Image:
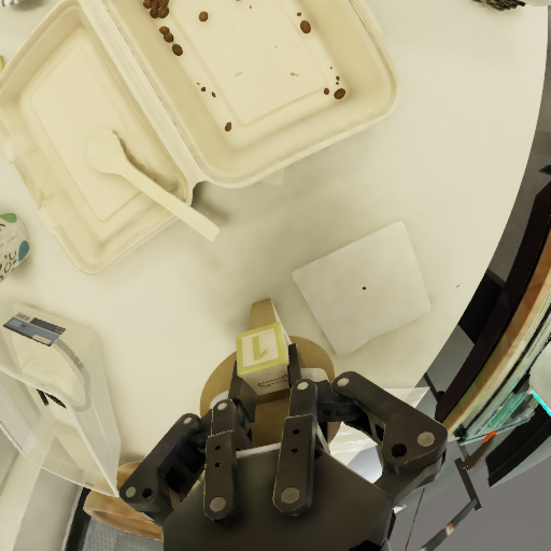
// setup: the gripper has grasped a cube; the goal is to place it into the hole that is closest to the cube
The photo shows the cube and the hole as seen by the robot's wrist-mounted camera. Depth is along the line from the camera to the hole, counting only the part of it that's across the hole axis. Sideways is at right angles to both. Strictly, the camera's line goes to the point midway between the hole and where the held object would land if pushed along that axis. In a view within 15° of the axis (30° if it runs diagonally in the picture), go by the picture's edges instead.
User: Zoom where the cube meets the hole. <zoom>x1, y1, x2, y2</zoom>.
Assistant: <zoom>200, 310, 360, 470</zoom>
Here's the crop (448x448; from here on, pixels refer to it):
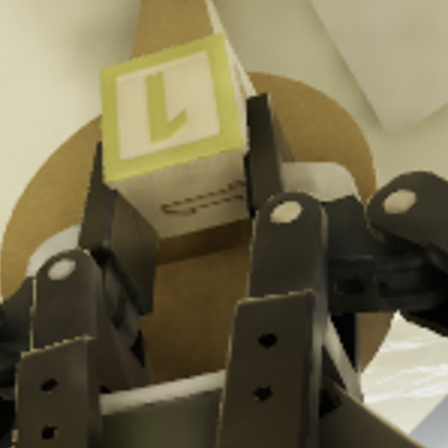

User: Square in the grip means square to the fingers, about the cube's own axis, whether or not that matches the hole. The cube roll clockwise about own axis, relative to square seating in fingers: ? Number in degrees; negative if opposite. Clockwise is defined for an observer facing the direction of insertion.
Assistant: 1

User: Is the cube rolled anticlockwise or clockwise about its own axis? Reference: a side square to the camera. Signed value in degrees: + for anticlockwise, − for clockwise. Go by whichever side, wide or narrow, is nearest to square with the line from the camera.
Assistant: -21

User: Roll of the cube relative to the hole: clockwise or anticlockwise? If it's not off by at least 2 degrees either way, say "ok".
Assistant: ok

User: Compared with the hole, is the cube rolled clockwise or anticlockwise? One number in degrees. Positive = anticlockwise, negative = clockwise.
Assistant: 0

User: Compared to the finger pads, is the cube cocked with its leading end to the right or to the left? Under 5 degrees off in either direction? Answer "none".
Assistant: none

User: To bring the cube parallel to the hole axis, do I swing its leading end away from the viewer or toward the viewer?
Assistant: toward
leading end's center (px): (213, 170)
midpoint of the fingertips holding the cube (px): (197, 149)
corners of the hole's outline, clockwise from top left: (117, 176), (231, 146), (241, 246), (113, 275)
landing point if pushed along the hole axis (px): (225, 192)
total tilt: 11 degrees
